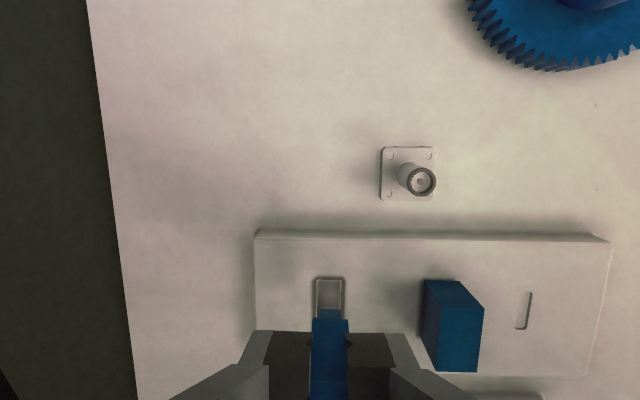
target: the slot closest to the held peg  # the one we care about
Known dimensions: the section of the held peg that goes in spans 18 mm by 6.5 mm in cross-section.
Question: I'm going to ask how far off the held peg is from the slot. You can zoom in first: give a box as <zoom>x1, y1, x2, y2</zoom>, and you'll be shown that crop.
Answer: <zoom>230, 200, 430, 400</zoom>
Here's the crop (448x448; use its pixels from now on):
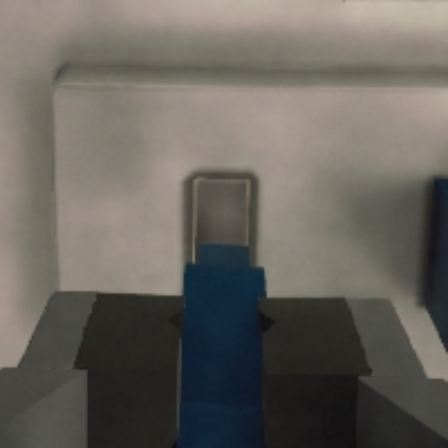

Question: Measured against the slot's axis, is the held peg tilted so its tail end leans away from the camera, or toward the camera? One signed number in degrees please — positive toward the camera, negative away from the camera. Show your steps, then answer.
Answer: If it were straight, the held peg would be seen about 35° from end-on
It's seen about 28° from end-on
Its tail end leans 35 - 28 = 7° toward the camera, so its leading end points away from the camera
So: 7

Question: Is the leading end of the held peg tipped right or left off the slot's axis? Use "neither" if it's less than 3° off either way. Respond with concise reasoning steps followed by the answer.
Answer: Leading end at (223, 309)
20 mm back along its center line: (223, 410)
If it were straight, that would be at (226, 430)
The difference has a component of 2.3 px left
At about 9.69 px/mm, that's 2.3 / 9.69 = 0.2 mm
Its tail end leans asin(0.2 / 20) = 1° that way, so its leading end points right
So: neither

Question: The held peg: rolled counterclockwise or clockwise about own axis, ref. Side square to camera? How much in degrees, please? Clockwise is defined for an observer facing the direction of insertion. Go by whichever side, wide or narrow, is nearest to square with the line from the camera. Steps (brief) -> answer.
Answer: Across its leading end, its midline runs from (199, 309) to (248, 310)
Square to the camera, that would run from (199, 309) to (248, 310)
So it's rolled about 0°
So: 0°

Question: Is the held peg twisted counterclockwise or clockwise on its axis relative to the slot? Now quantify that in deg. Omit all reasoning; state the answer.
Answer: 0°
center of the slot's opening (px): (221, 240)
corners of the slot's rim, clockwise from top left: (193, 178), (251, 179), (248, 300), (192, 299)
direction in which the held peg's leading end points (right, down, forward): [0.03, -0.10, 0.99]

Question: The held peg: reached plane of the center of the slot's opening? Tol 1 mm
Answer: no
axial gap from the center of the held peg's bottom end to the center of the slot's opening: 16.7 mm
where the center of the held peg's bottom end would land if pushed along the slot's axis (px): (222, 240)
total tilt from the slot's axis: 7°
